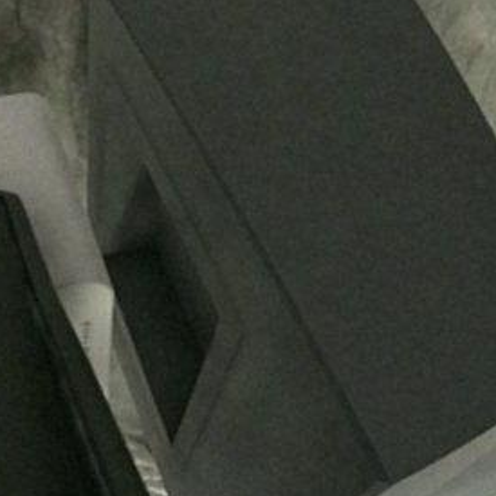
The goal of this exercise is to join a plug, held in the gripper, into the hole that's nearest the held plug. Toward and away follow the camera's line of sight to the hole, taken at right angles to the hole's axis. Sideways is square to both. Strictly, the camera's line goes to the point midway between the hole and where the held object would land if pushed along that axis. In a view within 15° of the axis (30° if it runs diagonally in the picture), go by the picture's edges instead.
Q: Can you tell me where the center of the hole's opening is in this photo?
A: (143, 279)
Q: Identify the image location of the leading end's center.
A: (78, 262)
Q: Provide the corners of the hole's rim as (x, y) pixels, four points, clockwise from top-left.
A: (107, 88), (220, 317), (171, 447), (100, 257)
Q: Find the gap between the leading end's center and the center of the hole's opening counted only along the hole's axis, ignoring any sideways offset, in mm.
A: 12 mm
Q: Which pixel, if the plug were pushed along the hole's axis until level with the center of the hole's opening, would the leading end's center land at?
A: (128, 251)
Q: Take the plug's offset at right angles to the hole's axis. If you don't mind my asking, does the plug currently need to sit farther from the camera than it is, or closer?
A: closer
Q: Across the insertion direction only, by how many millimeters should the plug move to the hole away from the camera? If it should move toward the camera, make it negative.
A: -8 mm
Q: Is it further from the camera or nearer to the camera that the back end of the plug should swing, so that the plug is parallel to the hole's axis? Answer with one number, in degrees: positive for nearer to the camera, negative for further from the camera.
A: +1
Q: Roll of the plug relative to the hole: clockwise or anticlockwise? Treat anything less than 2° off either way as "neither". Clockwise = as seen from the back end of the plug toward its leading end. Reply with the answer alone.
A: Anticlockwise
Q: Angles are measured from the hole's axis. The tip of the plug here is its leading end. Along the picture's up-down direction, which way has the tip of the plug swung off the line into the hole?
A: Downward
